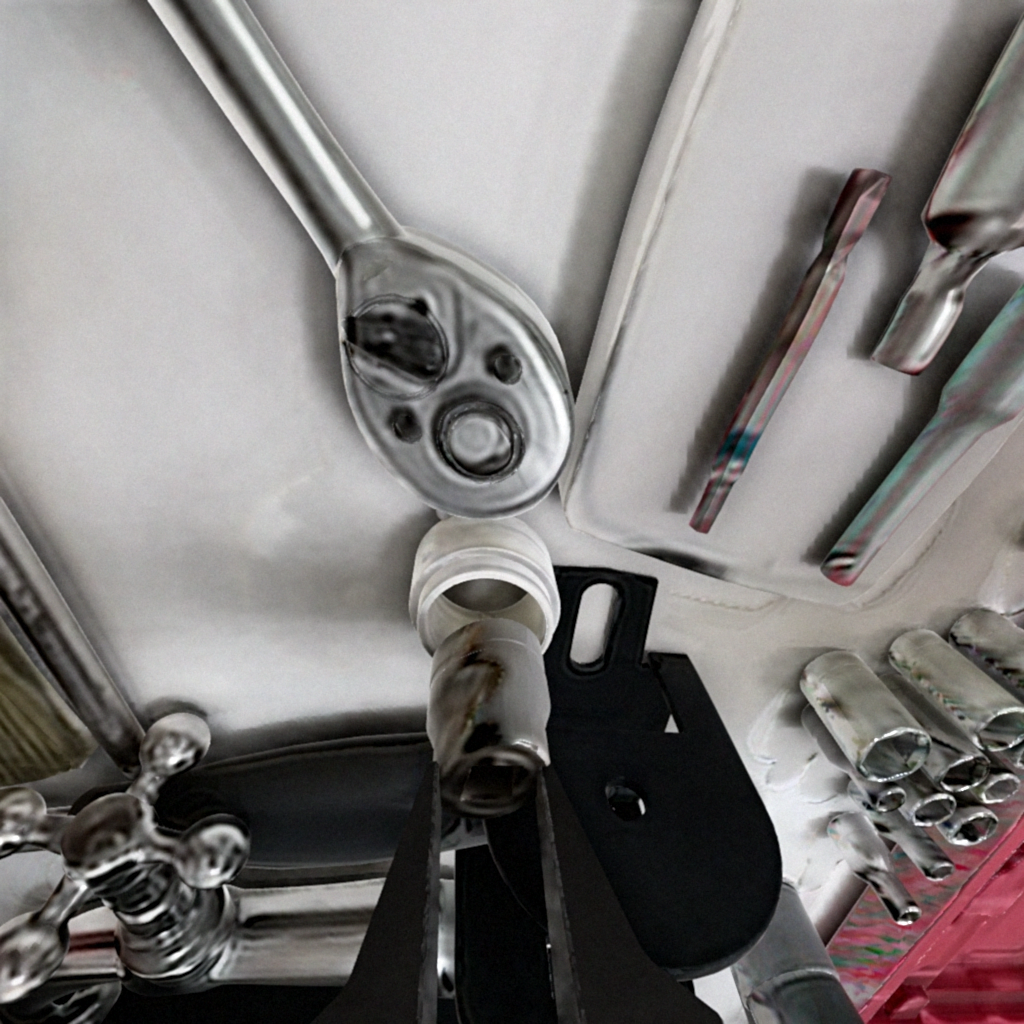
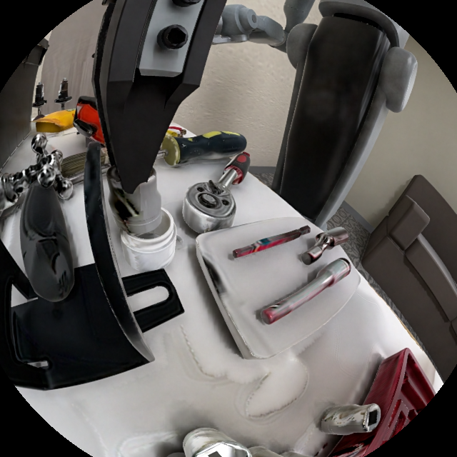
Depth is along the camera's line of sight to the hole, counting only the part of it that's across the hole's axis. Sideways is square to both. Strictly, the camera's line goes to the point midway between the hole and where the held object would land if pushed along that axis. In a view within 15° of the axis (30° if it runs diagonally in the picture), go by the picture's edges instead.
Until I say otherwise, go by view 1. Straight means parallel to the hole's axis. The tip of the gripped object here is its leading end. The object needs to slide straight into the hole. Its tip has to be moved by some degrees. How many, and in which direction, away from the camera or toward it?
4 degrees, away from the camera.
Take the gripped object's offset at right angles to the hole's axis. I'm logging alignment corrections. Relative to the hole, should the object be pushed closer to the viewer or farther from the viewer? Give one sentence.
It should be pushed closer to the viewer.
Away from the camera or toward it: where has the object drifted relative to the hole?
Away from it
